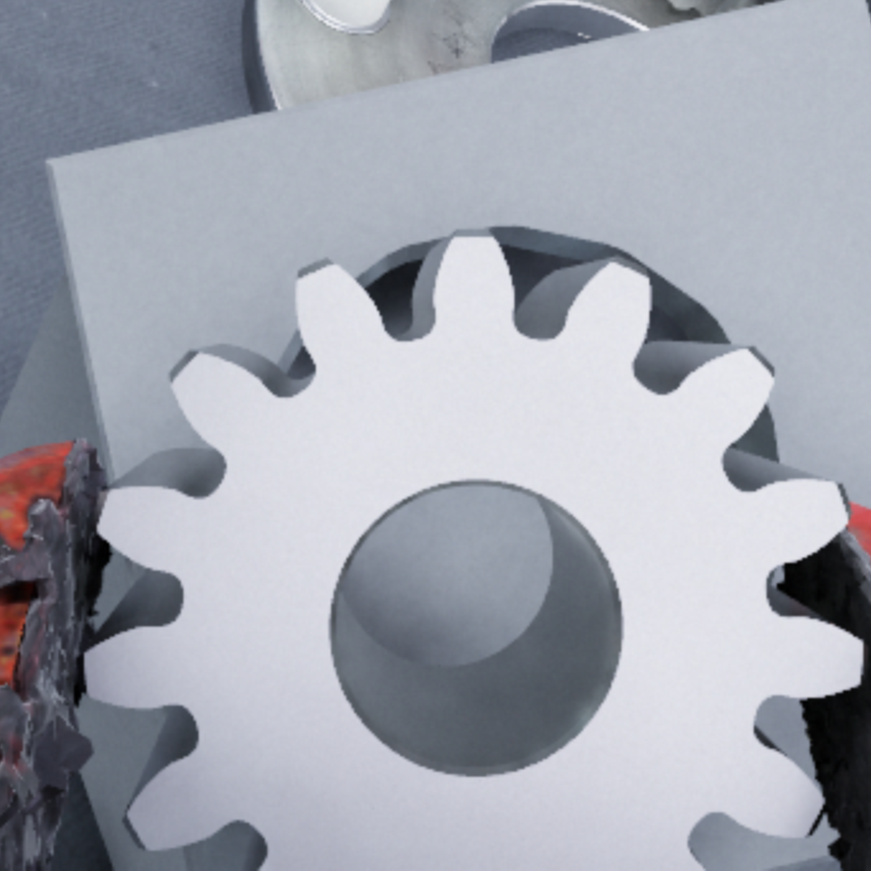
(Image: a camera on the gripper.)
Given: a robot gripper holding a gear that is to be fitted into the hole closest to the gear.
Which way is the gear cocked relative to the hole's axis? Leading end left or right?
Left
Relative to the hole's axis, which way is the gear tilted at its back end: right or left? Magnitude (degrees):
2.0 degrees right
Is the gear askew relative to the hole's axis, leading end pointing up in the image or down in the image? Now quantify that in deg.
3.3 degrees up
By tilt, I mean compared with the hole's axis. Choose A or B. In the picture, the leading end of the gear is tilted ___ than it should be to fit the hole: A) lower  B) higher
B
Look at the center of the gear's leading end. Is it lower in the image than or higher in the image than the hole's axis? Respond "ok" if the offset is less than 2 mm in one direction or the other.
Lower
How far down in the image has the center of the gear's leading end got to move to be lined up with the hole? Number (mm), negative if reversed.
-2.8
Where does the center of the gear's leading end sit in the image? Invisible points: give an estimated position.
(444, 555)
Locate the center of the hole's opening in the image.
(511, 499)
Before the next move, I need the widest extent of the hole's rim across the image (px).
553
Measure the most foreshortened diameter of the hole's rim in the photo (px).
542
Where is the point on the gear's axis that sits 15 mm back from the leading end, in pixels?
(461, 593)
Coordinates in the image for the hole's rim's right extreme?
(786, 498)
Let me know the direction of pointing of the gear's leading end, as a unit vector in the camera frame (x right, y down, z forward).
[-0.04, 0.04, 1.00]
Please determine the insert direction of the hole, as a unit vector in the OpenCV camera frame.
[0.00, 0.10, 1.00]
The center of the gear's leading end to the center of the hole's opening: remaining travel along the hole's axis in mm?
Unclear when looking along the axis: about 14 to 28 mm. A side view would settle it.
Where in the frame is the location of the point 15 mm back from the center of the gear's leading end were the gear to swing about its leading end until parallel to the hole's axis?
(452, 579)
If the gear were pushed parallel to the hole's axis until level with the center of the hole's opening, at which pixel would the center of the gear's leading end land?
(436, 533)
